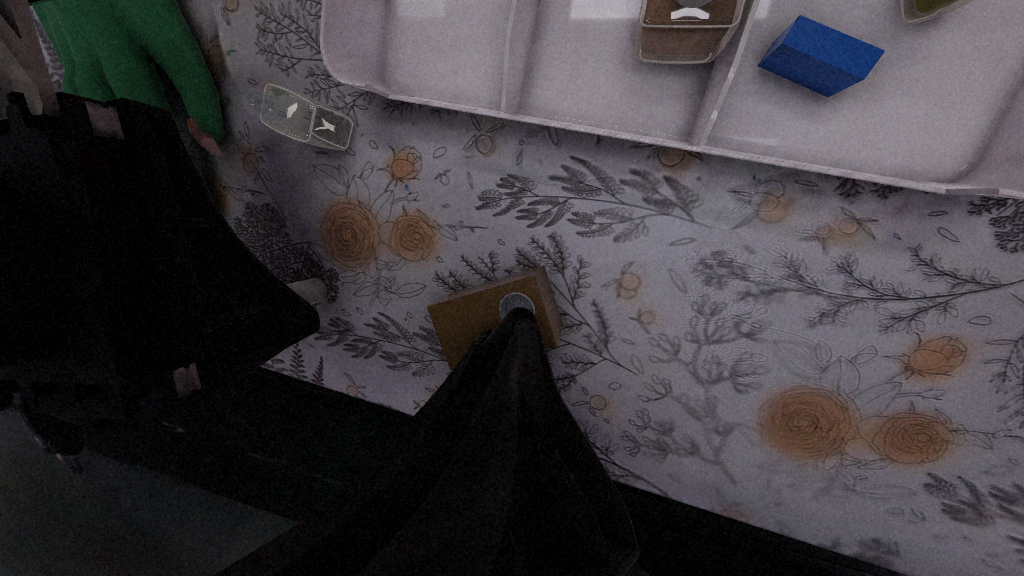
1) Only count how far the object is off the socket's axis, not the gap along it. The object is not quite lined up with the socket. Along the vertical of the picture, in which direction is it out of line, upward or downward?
Downward
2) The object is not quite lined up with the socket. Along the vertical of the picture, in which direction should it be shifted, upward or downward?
Upward
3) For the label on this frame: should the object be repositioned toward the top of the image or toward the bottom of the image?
Top
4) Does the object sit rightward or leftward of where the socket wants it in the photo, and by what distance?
Rightward, 2.4 mm
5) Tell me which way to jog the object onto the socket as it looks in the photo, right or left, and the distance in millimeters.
Left, 2.4 millimeters
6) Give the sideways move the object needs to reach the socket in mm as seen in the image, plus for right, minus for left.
-2.4 mm
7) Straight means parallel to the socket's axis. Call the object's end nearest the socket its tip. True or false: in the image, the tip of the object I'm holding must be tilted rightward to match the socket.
False
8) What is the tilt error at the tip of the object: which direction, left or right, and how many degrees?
Right, 3°
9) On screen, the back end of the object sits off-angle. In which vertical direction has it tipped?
Down
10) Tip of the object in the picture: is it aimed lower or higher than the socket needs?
higher
